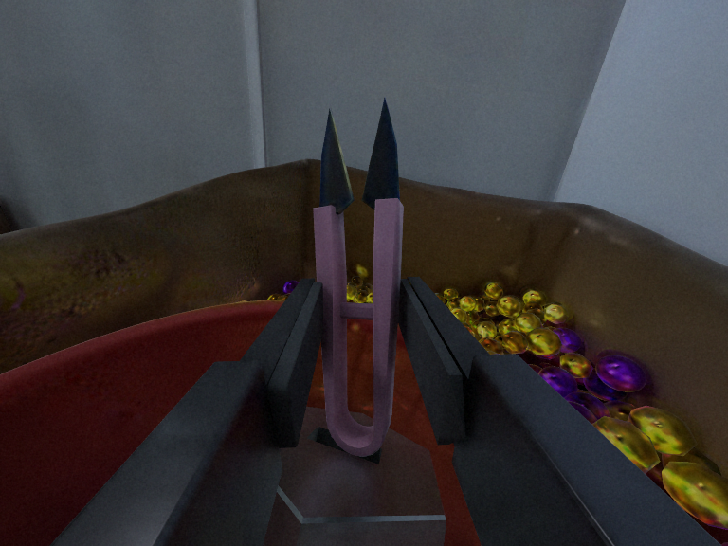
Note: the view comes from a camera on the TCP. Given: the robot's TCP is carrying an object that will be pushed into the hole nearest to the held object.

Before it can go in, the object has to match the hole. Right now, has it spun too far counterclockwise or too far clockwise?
clockwise
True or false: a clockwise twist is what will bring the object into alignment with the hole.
False
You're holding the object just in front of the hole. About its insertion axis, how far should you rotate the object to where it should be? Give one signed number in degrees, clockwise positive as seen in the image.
-9°
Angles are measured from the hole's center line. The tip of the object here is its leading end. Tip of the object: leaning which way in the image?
Right
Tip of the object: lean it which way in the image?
Left
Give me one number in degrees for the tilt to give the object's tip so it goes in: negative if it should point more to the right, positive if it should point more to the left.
+12°
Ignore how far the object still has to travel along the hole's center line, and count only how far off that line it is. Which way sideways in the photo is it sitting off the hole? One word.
right
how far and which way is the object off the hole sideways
4.7 mm right
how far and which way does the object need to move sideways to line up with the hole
4.7 mm left
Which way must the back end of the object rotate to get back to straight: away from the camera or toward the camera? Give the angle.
Away from the camera, 16°
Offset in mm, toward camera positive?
2.8 mm
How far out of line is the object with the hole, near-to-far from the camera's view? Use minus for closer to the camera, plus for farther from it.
-2.8 mm
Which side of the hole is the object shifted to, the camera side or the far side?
The camera side, 2.8 mm.
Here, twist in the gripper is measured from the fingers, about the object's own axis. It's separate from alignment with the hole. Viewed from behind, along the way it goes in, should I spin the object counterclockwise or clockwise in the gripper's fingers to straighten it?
counterclockwise
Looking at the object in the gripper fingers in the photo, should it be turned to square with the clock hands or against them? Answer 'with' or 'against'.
against
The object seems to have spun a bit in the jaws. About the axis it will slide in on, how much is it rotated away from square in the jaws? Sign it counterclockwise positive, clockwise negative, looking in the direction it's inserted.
-22°
